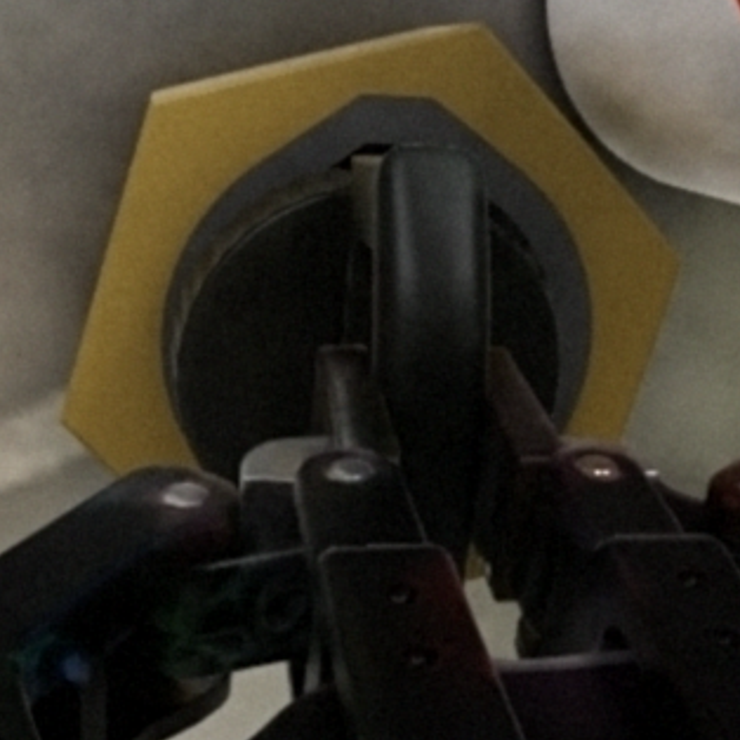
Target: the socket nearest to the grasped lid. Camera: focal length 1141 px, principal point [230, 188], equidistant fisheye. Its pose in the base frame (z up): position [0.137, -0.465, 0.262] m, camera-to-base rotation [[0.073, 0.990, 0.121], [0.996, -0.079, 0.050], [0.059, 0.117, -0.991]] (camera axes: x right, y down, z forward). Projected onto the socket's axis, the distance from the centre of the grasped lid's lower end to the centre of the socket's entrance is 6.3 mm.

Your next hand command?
Move the grasped lid 6.8 mm to the right and 1.0 mm toward the bottom of the picture. Then guide it straight in.

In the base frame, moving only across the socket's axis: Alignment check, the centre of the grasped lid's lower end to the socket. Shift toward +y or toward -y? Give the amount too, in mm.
+y, 6.7 mm

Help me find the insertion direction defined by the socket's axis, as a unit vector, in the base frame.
[0.00, 0.00, -1.00]

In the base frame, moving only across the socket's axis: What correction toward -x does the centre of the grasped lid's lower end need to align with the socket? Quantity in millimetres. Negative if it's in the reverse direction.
-1.5

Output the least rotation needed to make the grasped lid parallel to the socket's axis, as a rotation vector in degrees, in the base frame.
[-1, -1, 0]
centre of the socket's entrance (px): [383, 344]
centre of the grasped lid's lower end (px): [354, 348]
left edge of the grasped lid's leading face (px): [170, 350]
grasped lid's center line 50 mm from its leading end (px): [406, 436]
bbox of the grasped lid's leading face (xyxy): [172, 166, 530, 514]
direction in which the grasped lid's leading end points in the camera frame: [-0.05, -0.13, 0.99]
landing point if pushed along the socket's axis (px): [349, 339]
